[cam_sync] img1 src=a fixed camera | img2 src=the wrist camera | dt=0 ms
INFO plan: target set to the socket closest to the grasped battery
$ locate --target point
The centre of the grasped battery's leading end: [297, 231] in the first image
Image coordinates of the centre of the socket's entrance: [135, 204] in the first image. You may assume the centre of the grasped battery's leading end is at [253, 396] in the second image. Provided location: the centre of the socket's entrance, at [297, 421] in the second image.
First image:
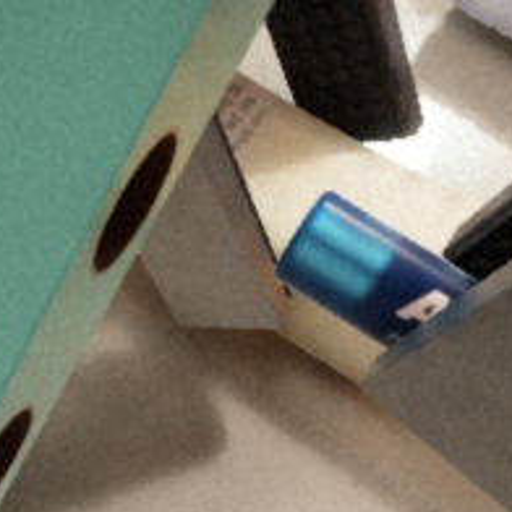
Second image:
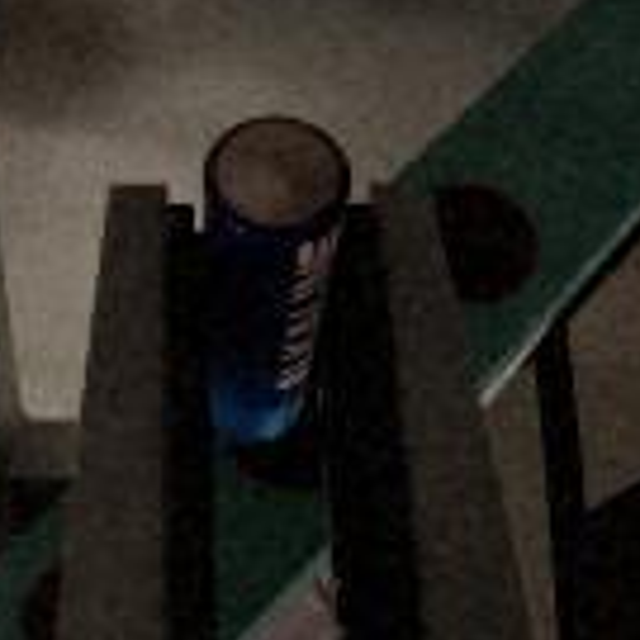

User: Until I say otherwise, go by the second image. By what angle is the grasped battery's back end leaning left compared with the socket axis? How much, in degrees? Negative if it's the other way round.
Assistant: 1

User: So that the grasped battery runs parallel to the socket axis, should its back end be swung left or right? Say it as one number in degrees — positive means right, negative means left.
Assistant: 1
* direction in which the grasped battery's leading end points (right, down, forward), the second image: [-0.03, 0.33, 0.94]
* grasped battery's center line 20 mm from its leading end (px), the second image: [262, 314]

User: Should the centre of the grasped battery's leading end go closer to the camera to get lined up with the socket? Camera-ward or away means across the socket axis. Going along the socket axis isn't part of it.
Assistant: no

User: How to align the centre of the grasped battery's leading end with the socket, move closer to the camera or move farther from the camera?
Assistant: farther
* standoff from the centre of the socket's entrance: 15.8 mm
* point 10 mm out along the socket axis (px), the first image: [217, 252]
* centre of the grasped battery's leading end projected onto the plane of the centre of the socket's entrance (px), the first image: [167, 156]

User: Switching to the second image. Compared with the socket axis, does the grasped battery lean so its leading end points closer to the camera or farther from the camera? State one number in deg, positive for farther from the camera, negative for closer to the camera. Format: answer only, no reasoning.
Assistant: -3

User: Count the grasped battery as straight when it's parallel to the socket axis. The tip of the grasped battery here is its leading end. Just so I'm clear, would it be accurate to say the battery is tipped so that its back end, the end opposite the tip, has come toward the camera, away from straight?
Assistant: No
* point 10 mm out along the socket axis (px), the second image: [304, 394]
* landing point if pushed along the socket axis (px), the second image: [247, 438]
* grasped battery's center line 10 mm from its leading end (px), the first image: [380, 283]

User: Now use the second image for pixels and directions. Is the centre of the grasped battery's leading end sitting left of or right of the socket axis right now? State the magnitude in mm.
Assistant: 5.3 mm left

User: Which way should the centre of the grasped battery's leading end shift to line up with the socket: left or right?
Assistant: right

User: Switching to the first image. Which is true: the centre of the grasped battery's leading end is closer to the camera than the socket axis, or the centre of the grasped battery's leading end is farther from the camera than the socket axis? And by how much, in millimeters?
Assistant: 2.4 mm farther

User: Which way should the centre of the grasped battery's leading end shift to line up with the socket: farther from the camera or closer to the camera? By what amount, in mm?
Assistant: 2.4 mm closer
